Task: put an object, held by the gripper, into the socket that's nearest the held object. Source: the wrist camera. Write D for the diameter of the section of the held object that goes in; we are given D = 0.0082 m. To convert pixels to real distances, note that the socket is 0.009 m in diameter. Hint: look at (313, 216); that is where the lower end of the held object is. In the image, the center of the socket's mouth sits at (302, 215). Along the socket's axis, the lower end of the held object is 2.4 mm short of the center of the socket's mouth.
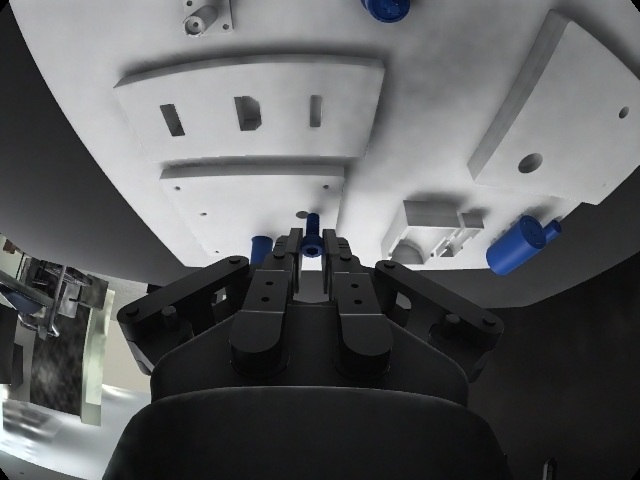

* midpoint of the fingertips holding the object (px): (312, 248)
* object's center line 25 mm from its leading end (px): (312, 246)
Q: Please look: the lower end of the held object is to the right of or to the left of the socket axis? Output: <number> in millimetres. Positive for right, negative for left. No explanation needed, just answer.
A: 6.8
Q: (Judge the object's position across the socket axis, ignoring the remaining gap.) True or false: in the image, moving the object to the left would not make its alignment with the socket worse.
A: True
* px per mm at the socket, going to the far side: 0.8
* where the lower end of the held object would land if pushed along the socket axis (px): (313, 213)
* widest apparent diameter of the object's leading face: 13 px
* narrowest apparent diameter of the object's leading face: 9 px
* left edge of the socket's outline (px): (295, 214)
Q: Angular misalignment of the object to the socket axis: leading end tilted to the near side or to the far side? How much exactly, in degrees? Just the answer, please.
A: far side, 13 degrees
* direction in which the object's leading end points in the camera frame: [0.00, -0.76, 0.65]
